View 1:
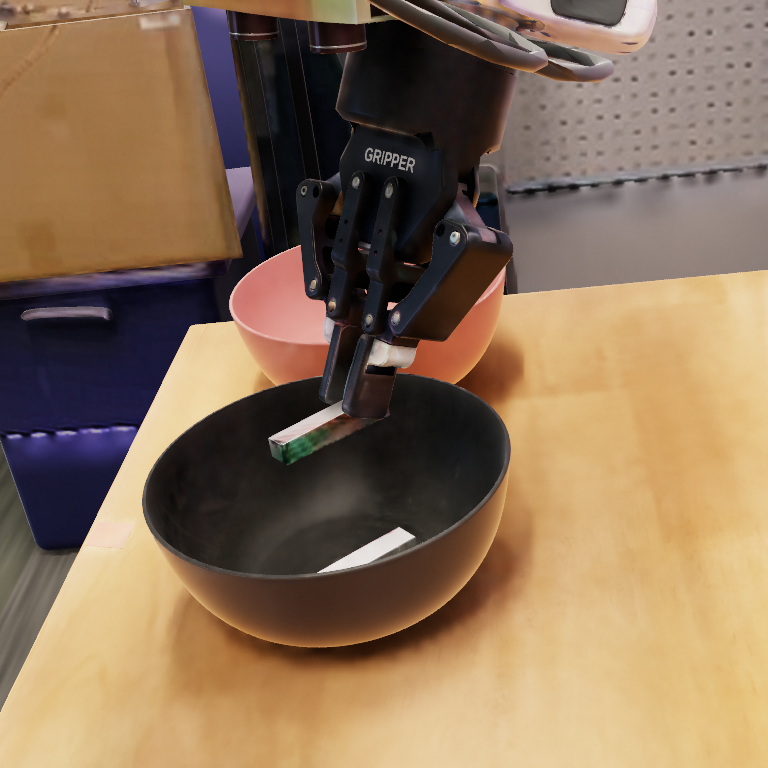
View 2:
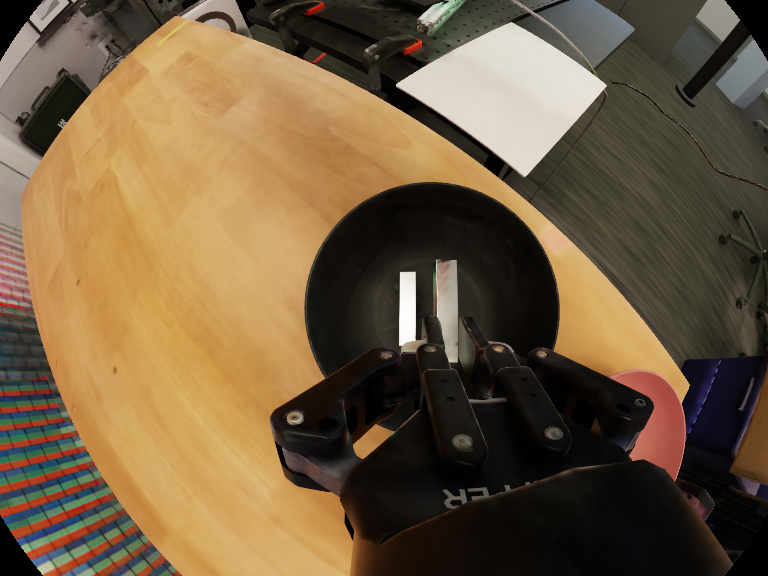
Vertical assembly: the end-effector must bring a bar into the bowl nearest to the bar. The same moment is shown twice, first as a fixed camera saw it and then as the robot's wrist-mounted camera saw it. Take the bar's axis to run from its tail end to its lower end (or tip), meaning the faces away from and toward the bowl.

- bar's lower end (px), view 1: (332, 435)
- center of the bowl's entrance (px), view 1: (325, 460)
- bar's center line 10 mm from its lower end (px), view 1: (328, 416)
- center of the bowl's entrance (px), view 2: (438, 302)
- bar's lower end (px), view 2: (443, 312)
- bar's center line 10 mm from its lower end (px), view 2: (447, 310)
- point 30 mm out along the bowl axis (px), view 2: (445, 294)
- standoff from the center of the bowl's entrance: 9.5 mm
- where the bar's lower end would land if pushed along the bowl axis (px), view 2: (441, 313)
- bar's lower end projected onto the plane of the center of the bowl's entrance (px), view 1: (335, 453)
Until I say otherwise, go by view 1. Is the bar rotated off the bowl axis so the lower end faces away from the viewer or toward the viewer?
toward
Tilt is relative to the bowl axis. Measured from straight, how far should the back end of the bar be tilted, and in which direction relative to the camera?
2.1°, toward the camera
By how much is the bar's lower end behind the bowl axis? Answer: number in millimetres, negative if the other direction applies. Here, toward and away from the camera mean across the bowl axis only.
5.0
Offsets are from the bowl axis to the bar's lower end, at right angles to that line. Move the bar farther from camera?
No
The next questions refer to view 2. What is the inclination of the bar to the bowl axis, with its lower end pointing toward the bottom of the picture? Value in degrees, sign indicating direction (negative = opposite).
-0.9
